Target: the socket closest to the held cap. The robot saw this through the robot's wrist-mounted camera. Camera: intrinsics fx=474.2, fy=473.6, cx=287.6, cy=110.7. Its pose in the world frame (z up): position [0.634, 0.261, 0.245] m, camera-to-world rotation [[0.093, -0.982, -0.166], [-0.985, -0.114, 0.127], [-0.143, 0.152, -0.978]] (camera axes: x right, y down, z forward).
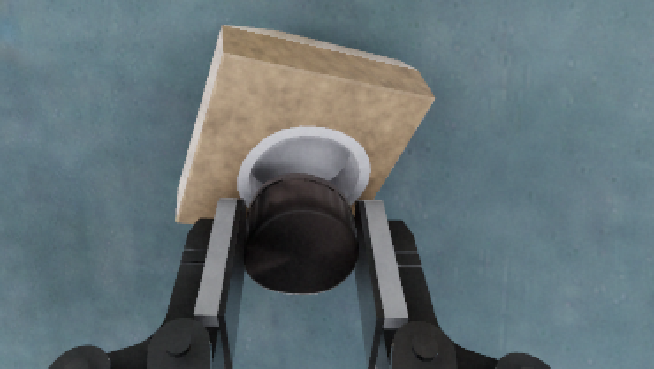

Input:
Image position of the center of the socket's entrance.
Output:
(303, 179)

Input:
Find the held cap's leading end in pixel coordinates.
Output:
(298, 218)

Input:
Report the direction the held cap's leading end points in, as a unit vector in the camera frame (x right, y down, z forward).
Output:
[0.00, -0.39, 0.92]

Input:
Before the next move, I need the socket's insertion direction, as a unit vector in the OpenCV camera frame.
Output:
[-0.13, -0.61, 0.79]

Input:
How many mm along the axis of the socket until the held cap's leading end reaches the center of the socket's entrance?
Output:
4.9 mm

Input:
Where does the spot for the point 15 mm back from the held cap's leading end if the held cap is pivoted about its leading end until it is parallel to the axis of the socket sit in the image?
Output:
(306, 261)

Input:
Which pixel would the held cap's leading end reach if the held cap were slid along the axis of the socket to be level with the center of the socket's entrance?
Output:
(296, 205)

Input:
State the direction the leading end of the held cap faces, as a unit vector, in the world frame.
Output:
[0.23, 0.16, -0.96]

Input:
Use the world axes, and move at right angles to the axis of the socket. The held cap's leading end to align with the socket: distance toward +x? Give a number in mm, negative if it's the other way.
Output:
9.7

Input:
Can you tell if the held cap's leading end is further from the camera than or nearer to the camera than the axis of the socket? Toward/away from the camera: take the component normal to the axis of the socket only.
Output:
Further

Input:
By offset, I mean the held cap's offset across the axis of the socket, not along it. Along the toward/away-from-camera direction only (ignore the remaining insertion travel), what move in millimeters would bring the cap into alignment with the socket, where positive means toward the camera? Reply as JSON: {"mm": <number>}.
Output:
{"mm": 10.3}

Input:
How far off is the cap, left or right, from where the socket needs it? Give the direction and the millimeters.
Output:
3.6 mm left

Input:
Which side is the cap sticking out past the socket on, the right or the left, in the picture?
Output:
left

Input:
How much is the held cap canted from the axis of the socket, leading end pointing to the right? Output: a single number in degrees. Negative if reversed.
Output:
5

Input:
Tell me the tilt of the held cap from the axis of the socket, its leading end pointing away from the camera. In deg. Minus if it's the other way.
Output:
15
